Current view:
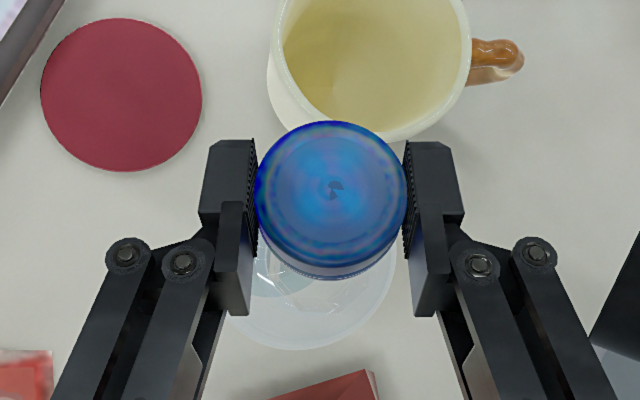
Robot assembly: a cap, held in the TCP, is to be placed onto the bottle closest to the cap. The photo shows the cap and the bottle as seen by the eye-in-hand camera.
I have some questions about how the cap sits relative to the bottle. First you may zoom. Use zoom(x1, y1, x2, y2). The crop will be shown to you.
zoom(110, 10, 500, 400)
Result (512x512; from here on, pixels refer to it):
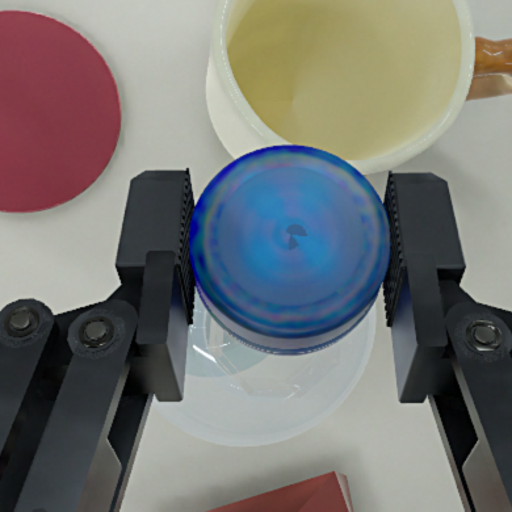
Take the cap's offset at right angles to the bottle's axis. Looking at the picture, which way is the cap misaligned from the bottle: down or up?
Up
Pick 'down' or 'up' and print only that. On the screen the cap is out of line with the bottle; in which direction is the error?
up
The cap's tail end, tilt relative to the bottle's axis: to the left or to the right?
left
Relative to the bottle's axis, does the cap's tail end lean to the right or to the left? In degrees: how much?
9 deg left
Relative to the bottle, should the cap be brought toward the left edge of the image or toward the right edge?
It should be brought toward the right edge.
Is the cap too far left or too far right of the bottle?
left
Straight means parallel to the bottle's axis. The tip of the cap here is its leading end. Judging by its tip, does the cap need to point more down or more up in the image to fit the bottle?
up
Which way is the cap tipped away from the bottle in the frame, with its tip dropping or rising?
dropping
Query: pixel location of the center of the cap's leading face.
[287, 265]
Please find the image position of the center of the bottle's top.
[279, 333]
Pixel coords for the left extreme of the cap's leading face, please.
[195, 269]
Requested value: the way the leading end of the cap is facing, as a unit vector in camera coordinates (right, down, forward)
[-0.01, 0.29, 0.96]
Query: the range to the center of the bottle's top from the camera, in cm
14.0 cm
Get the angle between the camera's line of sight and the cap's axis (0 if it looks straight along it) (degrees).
16
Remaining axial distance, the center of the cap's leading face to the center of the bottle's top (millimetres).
Hard to tell from nearly end-on: about 11 to 26 mm. A look from the side would help.
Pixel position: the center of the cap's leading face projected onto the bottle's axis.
[295, 342]
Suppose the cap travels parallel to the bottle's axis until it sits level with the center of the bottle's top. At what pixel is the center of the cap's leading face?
[272, 264]
